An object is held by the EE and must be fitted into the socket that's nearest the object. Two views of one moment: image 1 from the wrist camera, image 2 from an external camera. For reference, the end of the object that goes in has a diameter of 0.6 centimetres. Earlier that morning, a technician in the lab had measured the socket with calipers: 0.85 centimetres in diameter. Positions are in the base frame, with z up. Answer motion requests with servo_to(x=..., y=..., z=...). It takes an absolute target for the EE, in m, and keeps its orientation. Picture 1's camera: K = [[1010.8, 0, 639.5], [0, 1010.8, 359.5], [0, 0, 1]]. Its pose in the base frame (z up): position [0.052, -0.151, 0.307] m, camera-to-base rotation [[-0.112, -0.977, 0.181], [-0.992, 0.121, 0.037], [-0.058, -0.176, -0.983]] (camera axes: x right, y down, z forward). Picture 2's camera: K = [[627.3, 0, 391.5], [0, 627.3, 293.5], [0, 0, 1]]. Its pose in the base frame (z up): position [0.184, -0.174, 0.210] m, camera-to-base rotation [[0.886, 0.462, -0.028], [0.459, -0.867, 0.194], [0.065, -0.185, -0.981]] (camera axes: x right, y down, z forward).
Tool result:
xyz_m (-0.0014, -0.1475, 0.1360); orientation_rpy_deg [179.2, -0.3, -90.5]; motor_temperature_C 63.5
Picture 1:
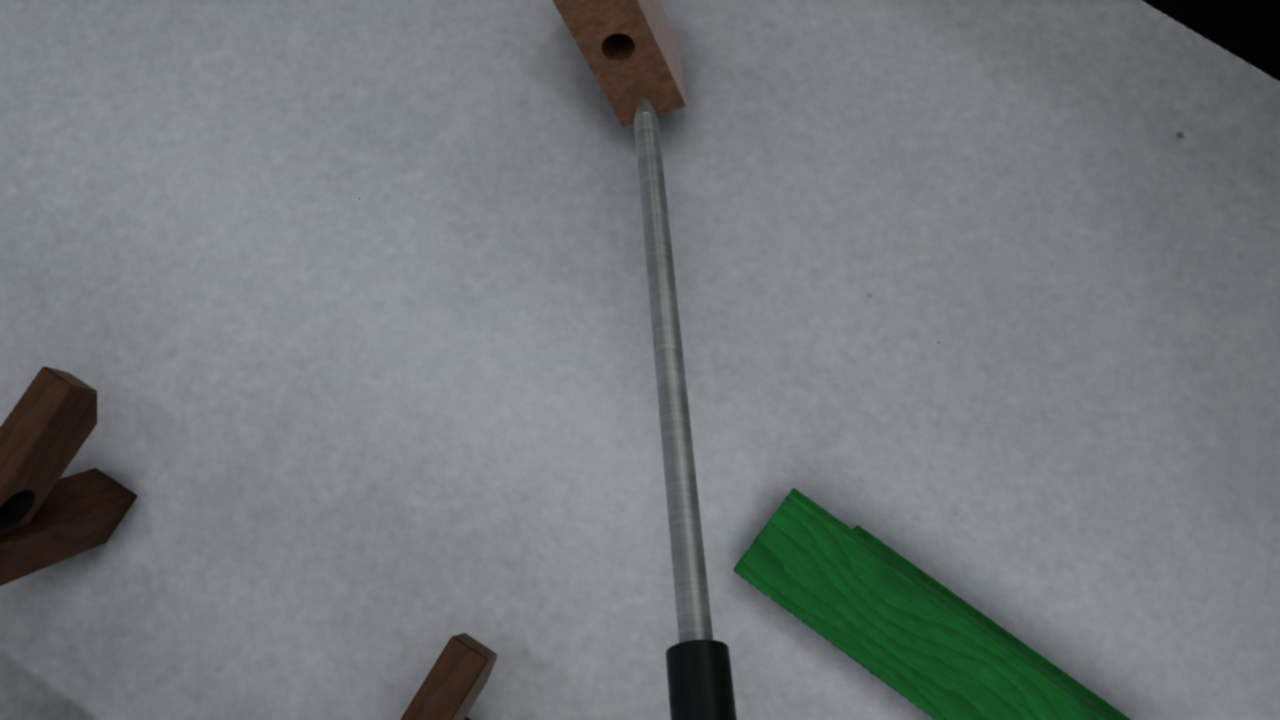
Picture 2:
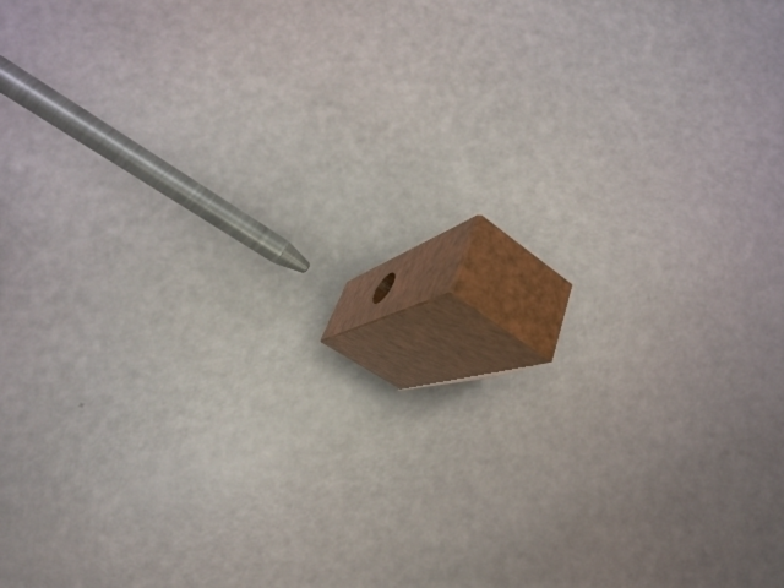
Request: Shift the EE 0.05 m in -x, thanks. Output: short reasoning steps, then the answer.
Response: Now at (-0.0014, -0.1475, 0.1360)
Move by (-0.0500, 0.0000, 0.0000)
x: -0.0014 - 0.0500 = -0.0514
y: -0.1475 + 0.0000 = -0.1475
z: 0.1360 + 0.0000 = 0.1360
So: servo_to(x=-0.0514, y=-0.1475, z=0.1360)
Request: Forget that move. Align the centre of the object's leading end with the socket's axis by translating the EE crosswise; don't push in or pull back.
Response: servo_to(x=0.0001, y=-0.1423, z=0.1393)
